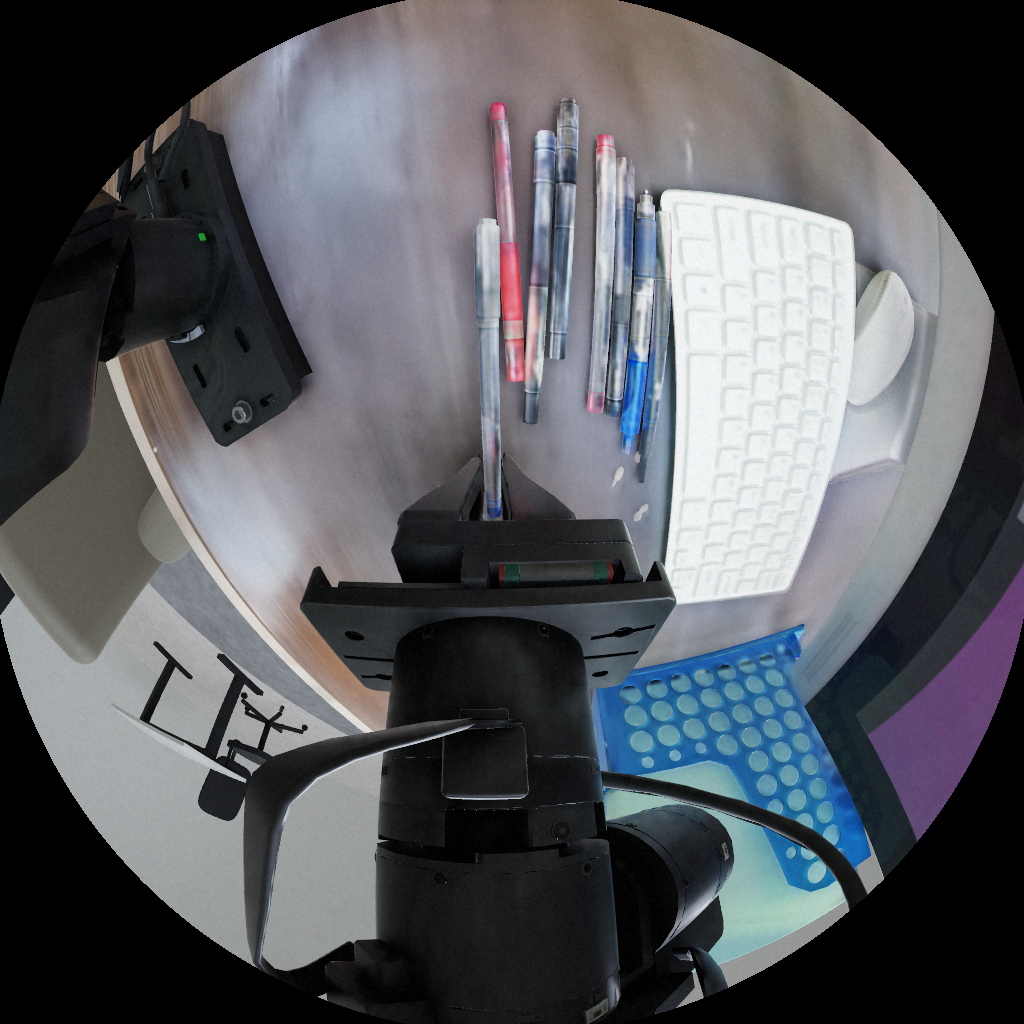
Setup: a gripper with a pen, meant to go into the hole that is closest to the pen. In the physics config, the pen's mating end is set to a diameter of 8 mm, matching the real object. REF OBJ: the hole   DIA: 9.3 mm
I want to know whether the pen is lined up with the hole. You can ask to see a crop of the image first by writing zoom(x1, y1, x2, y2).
zoom(440, 450, 540, 550)
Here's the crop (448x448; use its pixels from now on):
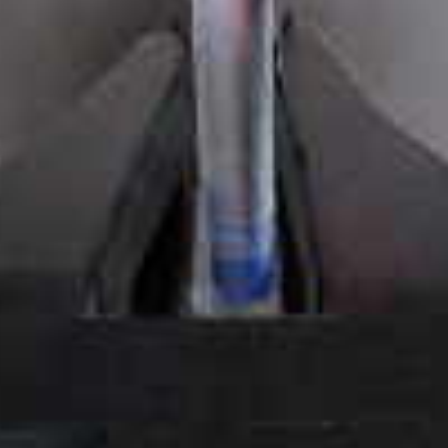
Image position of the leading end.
[242, 288]
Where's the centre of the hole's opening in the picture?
[228, 294]
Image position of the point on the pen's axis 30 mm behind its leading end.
[234, 67]
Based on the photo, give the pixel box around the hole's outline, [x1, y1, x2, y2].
[190, 273, 267, 317]
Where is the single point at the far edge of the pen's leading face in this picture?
[241, 269]
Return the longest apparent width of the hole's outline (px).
77 px
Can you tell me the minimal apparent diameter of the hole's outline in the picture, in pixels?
44 px
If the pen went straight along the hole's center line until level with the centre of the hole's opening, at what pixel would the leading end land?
[243, 309]
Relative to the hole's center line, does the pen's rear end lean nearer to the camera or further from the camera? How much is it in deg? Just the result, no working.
Nearer, 2°
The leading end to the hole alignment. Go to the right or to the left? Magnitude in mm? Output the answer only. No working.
Left, 1.7 mm
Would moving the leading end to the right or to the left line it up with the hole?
Left
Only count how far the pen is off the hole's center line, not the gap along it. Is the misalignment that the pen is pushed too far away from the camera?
No
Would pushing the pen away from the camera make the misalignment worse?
No
